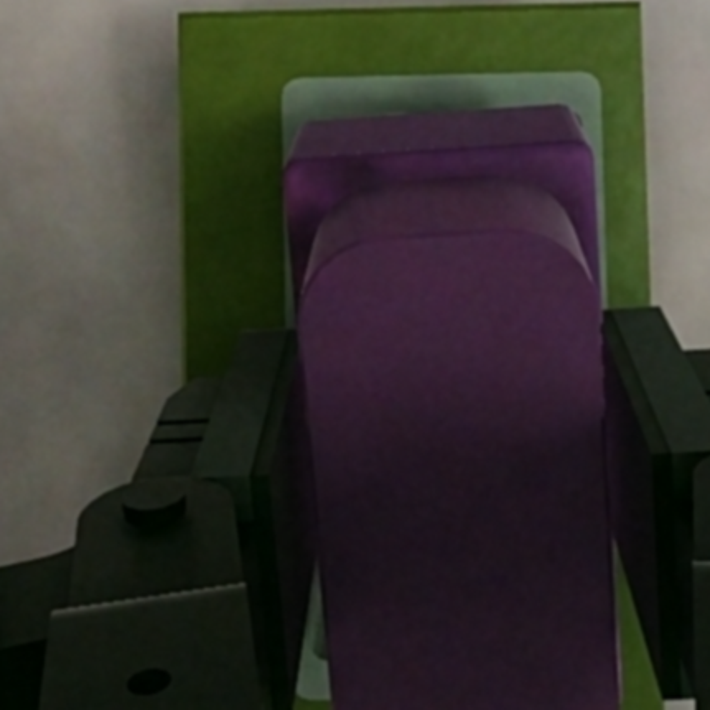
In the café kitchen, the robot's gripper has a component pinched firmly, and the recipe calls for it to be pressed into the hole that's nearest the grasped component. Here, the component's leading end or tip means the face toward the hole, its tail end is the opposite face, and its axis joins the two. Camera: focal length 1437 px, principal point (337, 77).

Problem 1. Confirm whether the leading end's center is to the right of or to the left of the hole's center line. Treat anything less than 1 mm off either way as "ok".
ok

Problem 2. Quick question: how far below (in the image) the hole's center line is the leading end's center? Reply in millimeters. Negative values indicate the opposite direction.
-2.2

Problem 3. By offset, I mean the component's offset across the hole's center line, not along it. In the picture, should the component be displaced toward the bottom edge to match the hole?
Yes

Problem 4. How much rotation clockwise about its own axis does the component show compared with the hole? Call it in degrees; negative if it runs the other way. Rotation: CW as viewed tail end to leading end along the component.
-3

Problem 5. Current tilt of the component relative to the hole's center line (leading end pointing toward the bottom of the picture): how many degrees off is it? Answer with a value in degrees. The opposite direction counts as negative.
-15

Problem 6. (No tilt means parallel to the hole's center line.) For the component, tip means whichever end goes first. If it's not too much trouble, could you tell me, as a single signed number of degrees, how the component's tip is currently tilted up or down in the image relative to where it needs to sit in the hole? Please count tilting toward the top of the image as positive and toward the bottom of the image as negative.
+15°

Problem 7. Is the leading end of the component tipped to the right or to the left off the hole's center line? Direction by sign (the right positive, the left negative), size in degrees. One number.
0

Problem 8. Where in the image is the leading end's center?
(453, 378)

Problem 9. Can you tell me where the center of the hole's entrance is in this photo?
(447, 382)

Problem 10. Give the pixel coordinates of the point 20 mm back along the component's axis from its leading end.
(457, 455)

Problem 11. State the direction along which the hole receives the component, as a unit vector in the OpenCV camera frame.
[0.05, 0.07, 1.00]

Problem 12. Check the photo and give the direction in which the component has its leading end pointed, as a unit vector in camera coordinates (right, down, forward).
[0.06, -0.19, 0.98]

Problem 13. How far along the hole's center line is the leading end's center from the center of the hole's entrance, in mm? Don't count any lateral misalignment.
Can't tell exactly when looking along the axis: about 9 to 28 mm. A look from the side would settle it.

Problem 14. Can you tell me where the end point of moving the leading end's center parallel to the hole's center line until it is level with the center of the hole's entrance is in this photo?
(450, 364)

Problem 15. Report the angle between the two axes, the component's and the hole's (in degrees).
15
